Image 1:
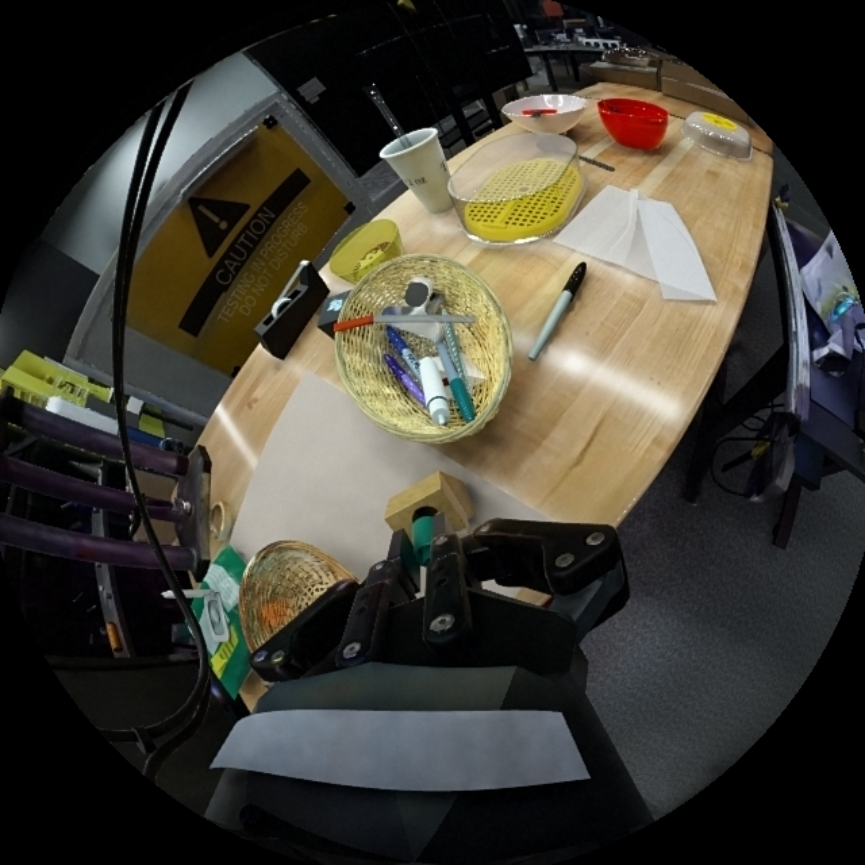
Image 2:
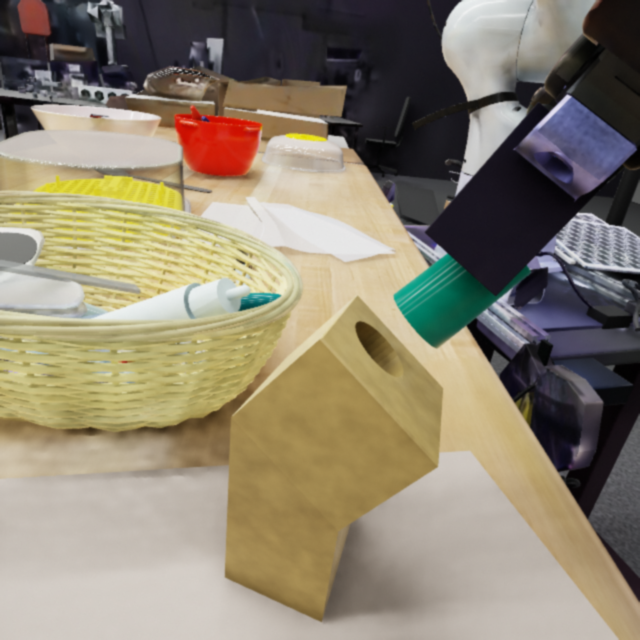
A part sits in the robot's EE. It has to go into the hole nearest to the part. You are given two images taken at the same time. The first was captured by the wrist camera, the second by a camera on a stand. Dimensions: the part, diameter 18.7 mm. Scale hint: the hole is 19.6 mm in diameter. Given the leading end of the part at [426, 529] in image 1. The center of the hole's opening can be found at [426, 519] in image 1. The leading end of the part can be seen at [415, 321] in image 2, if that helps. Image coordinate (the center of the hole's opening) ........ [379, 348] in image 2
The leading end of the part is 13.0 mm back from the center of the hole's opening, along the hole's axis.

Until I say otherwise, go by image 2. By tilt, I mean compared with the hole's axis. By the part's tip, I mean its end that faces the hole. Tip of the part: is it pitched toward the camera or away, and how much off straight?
Toward, 3.7°
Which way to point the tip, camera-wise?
Away from the camera.
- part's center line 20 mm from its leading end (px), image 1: [429, 546]
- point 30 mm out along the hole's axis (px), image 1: [426, 543]
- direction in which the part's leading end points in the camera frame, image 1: [-0.08, -0.19, 0.98]
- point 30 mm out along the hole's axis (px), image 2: [464, 279]
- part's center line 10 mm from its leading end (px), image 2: [445, 297]
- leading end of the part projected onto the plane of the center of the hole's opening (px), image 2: [380, 349]
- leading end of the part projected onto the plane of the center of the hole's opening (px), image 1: [426, 519]
